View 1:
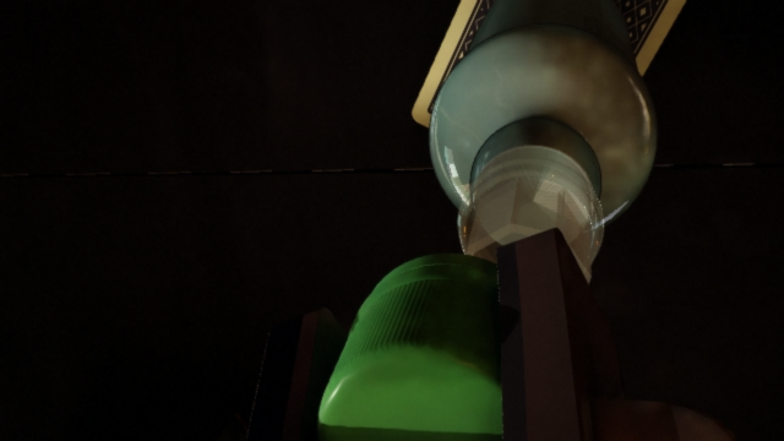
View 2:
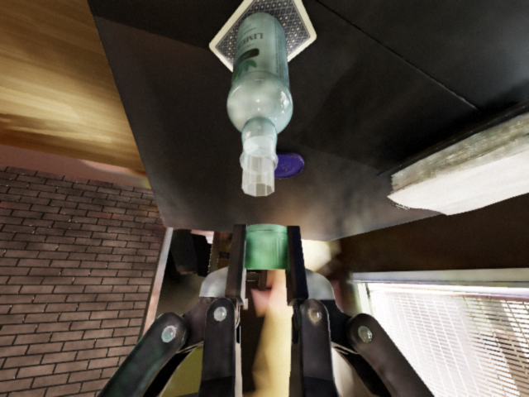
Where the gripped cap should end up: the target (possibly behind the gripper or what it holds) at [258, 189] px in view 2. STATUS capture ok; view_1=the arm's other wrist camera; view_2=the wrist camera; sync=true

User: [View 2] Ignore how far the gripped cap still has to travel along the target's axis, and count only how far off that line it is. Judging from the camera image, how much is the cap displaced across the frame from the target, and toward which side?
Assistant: 5 mm toward the right
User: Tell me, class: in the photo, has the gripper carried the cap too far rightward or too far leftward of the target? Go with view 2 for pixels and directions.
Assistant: It has carried it too far rightward.
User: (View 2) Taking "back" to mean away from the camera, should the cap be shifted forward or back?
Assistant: forward
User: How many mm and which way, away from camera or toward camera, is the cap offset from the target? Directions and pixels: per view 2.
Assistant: 7 mm away from the camera.
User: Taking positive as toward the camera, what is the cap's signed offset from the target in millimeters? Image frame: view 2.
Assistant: -7 mm
